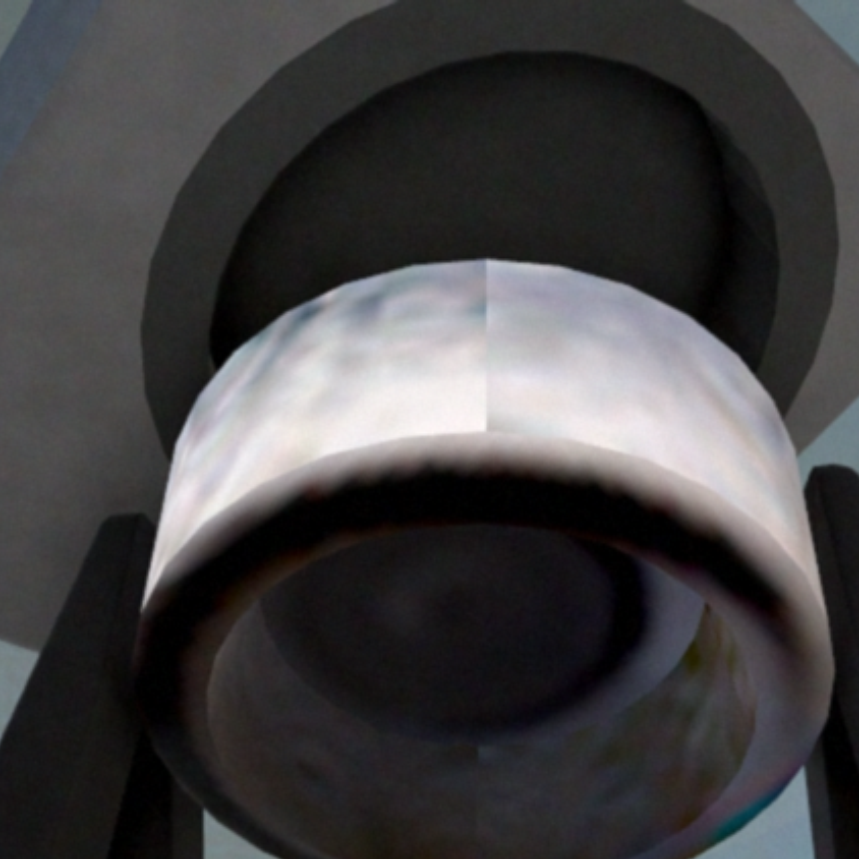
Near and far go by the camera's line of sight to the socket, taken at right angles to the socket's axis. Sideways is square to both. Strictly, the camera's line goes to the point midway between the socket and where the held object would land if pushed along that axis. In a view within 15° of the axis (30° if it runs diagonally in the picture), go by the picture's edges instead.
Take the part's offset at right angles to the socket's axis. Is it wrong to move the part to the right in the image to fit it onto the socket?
No
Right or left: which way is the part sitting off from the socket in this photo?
left
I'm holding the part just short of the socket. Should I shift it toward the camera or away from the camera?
I should shift it toward the camera.
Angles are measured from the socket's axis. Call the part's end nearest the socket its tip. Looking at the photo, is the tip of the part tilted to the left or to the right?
To the right.
